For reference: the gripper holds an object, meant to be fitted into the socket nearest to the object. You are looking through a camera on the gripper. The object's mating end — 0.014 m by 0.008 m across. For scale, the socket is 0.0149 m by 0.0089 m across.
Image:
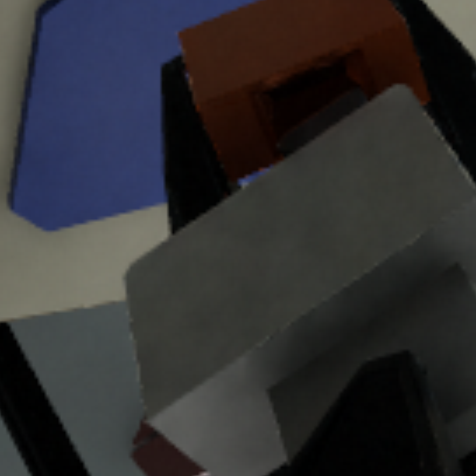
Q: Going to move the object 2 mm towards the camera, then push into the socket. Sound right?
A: Not yet. Tilt the object's tail end 6° towards the camera, pivoting on its leading end. Turn it 14° clockwise, as seen from its tail end. Then make that move, and guide it straight in.

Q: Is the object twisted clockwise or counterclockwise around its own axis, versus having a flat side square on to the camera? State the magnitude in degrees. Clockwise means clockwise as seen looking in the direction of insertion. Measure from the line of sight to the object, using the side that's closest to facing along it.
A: 10° counterclockwise

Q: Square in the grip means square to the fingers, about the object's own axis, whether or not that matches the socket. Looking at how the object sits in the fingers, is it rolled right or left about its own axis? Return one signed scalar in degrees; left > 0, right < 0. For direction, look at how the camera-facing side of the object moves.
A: -1
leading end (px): (325, 122)
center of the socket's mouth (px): (317, 103)
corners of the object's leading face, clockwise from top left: (278, 132), (350, 83), (372, 113), (301, 161)
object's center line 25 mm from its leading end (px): (376, 225)
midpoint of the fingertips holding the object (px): (421, 393)
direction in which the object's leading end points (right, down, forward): [-0.30, -0.47, 0.83]
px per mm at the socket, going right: 6.9
